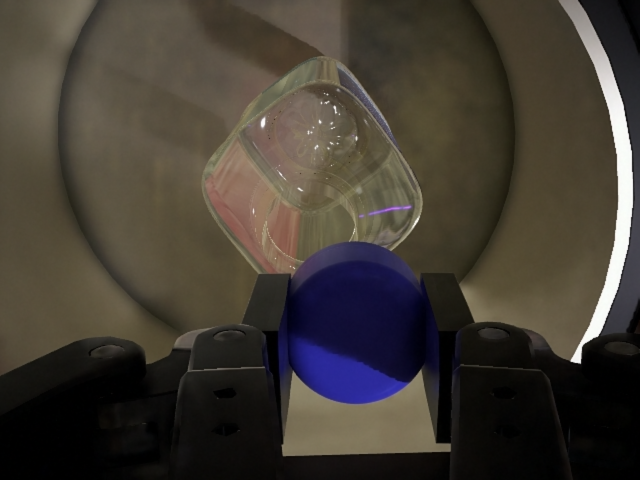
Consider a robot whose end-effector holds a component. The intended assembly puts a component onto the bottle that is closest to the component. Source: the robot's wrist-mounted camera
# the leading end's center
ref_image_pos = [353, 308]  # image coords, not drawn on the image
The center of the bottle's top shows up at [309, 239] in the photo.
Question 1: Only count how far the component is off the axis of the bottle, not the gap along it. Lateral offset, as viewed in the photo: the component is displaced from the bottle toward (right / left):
Right
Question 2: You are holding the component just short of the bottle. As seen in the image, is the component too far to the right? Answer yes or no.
Yes
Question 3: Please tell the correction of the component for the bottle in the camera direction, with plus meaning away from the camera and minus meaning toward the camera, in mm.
-5 mm
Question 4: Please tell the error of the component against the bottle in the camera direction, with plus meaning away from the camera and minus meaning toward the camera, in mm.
+5 mm
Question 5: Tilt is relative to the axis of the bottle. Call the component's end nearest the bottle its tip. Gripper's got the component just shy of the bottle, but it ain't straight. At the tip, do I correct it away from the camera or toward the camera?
Toward
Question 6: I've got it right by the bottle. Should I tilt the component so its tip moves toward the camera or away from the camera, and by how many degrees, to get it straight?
Tip toward the camera, 4.9°
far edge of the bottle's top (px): [311, 284]
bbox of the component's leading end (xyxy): [284, 241, 423, 373]
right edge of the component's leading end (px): [423, 307]
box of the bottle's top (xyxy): [261, 193, 357, 284]
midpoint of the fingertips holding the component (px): [355, 315]
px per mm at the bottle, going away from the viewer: 3.6
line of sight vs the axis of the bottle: 17.7 degrees
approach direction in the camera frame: [0.00, -0.30, 0.95]
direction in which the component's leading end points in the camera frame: [0.01, -0.22, 0.97]
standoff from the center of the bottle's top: 35 mm
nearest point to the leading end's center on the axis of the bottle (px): [307, 287]
